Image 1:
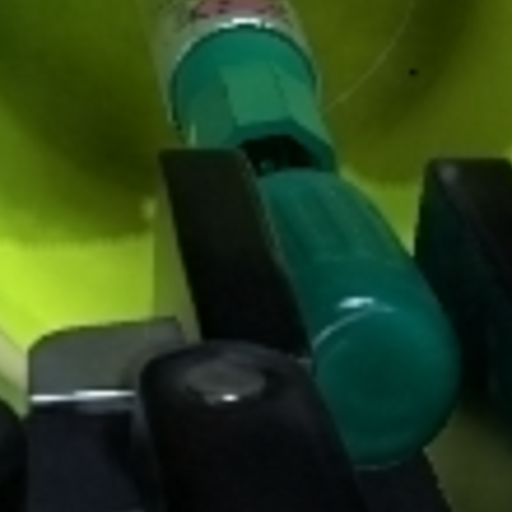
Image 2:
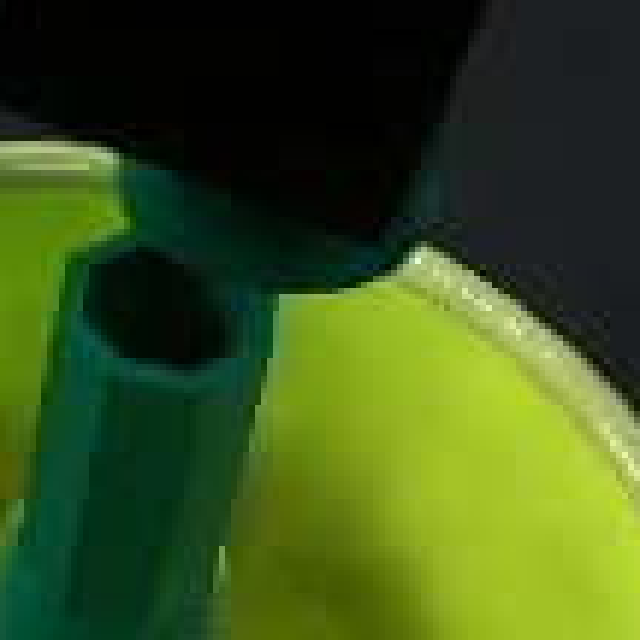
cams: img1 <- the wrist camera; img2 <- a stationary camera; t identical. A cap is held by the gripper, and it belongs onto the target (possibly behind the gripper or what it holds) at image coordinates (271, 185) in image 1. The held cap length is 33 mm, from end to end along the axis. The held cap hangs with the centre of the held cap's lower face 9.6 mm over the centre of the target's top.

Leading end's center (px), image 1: [295, 265]
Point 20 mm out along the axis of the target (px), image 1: [295, 258]
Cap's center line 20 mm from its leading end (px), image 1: [335, 333]
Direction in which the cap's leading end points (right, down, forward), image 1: [-0.03, -0.22, 0.97]
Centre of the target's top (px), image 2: [167, 306]
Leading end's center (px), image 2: [274, 192]
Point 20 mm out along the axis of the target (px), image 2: [221, 40]
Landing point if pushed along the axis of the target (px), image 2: [246, 313]
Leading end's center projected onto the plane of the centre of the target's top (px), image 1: [284, 230]

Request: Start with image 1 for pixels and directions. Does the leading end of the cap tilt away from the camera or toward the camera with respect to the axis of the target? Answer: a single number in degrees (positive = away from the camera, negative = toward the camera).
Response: +3

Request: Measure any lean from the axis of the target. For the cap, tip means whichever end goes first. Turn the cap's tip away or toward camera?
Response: toward

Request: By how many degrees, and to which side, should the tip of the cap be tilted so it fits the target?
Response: 4° to the right

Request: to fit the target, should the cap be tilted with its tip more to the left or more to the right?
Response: right

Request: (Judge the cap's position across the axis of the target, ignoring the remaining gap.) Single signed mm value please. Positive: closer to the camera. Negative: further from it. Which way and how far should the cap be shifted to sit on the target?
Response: 4.5

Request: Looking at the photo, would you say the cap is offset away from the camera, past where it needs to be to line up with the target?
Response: Yes

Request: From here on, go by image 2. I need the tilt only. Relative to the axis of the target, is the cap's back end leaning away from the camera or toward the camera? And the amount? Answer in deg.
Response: 3 deg away
